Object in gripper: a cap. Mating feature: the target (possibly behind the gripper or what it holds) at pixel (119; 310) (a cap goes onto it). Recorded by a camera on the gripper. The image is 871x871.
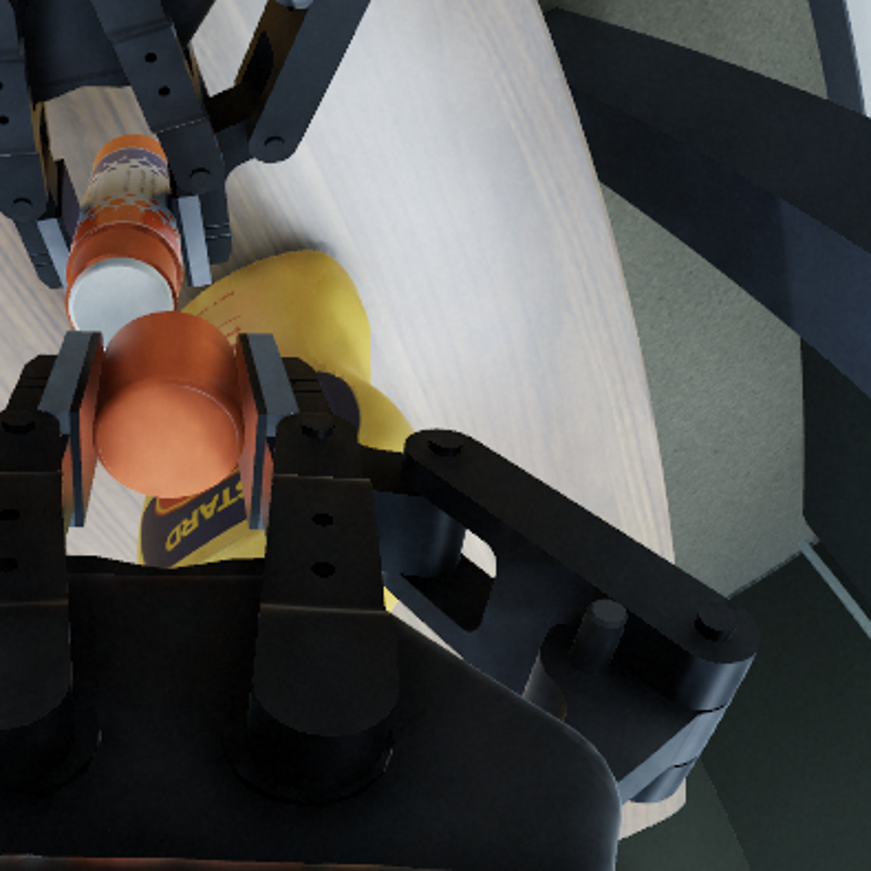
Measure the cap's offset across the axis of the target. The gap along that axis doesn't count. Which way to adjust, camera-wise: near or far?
Near.

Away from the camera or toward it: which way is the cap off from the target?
away

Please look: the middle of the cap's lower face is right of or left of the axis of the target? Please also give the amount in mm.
right, 11.0 mm
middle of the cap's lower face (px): (169, 370)
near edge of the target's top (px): (122, 262)
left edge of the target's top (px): (67, 306)
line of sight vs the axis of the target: 28°
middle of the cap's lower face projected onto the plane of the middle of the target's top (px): (169, 333)
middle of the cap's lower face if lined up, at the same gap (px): (115, 346)
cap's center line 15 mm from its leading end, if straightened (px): (169, 412)
